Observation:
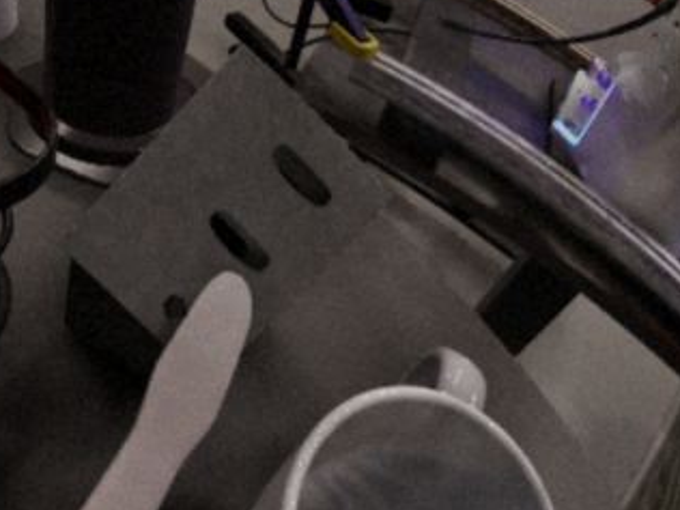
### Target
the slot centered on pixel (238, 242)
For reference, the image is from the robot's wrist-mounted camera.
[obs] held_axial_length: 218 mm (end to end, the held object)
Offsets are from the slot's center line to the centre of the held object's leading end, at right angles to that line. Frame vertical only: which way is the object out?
Toward the bottom
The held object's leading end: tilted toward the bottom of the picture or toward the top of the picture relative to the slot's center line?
Up
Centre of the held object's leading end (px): [240, 280]
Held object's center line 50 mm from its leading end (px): [200, 364]
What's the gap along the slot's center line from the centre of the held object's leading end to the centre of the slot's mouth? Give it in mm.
Unclear from nearly end-on: about 0 to 14 mm. A look from the side would settle it.
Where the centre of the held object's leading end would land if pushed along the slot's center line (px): [236, 276]
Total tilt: 21°
